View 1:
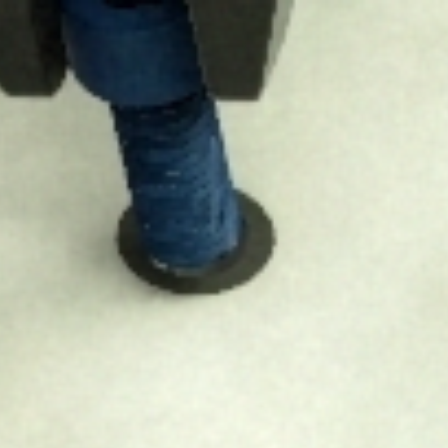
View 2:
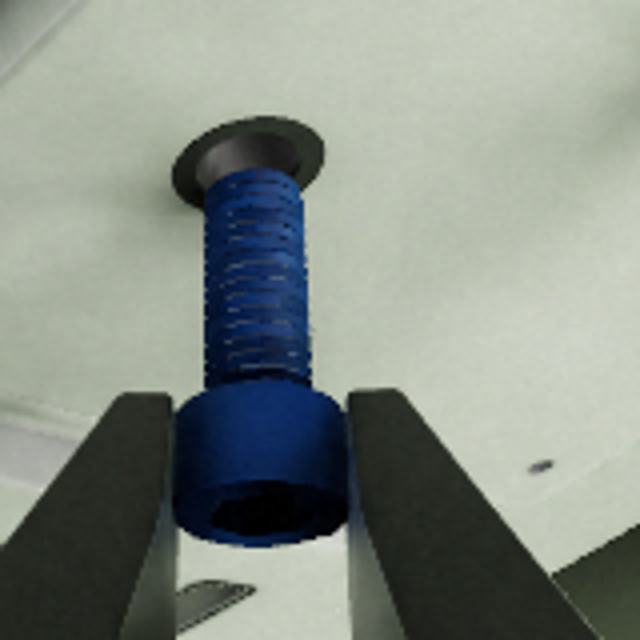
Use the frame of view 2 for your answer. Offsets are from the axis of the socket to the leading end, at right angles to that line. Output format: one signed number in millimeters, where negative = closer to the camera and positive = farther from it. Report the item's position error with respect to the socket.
2

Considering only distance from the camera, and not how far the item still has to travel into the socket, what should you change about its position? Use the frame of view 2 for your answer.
Move it closer to the camera

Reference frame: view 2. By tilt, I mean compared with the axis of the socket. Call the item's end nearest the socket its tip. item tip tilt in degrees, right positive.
10

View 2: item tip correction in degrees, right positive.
-10

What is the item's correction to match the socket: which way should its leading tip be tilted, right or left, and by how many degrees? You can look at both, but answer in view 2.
Left, 10 degrees
